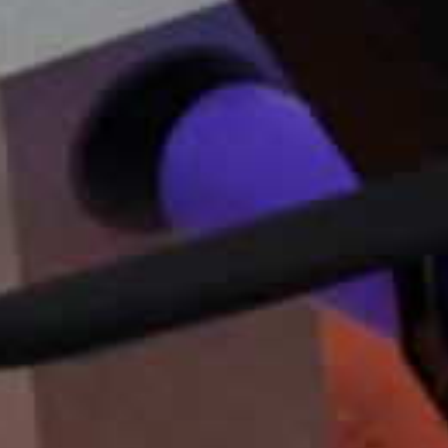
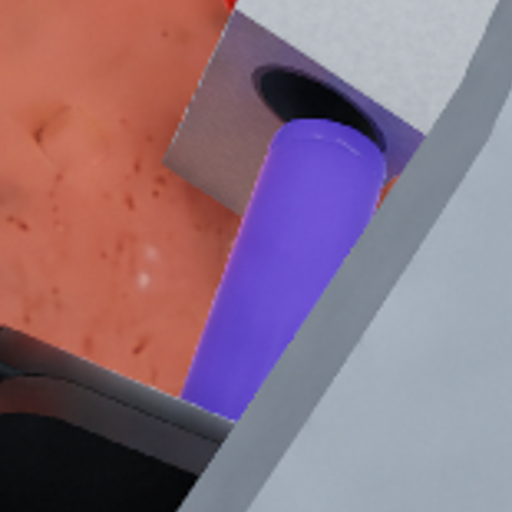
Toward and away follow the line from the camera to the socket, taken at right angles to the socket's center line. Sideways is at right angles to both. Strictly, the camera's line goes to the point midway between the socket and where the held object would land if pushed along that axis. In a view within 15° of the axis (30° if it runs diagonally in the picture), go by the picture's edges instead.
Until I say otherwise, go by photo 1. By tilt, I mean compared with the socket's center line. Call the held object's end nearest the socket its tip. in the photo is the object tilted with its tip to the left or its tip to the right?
left
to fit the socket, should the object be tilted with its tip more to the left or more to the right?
right
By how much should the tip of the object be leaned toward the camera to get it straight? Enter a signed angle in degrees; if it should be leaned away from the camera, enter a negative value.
9°
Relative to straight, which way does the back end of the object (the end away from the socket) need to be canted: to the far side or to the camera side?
Far side
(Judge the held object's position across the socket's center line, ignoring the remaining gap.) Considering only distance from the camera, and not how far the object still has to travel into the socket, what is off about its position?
It is too far from the camera
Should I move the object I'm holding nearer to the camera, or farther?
I should move it nearer.
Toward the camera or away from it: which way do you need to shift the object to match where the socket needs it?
Toward
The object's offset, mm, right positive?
2.9 mm
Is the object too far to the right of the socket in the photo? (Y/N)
Y
